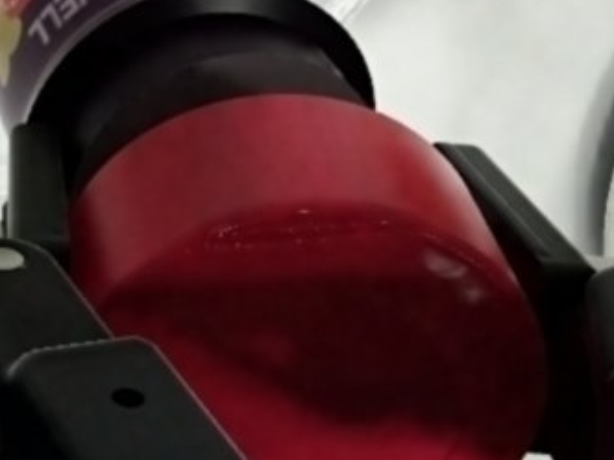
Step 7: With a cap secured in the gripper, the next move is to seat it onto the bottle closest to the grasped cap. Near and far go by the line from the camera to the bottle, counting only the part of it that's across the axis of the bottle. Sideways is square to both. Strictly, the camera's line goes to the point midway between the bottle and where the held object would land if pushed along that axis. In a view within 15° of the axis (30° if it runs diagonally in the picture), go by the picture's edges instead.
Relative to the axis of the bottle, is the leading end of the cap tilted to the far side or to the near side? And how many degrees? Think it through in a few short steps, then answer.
If it were straight, the cap would be seen about 45° from end-on
It's seen about 40° from end-on
Its rear end leans 45 - 40 = 5° to the near side, so its leading end points to the far side
Answer: far side, 5°

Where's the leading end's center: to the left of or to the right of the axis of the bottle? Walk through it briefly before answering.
Leading end at (265, 274), bottle at (227, 196)
Gap along the axis ≈ 15.1 mm
Pushed straight on, it lands at (223, 198)
Its miss has a component of 5.1 px left
Scale that way ≈ 7.81 px/mm
Offset = 5.1 / 7.81 = 0.7 mm
Answer: left

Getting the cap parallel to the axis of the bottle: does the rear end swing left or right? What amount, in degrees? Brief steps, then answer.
Leading end at (265, 274)
20 mm back along its center line: (300, 399)
If it were straight, that would be at (335, 399)
The difference has a component of 30.3 px left
At about 9.75 px/mm, that's 30.3 / 9.75 = 3.1 mm
Its rear end leans asin(3.1 / 20) = 9° that way, so its leading end points right
Answer: right, 9°

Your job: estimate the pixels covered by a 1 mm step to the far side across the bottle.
6.1
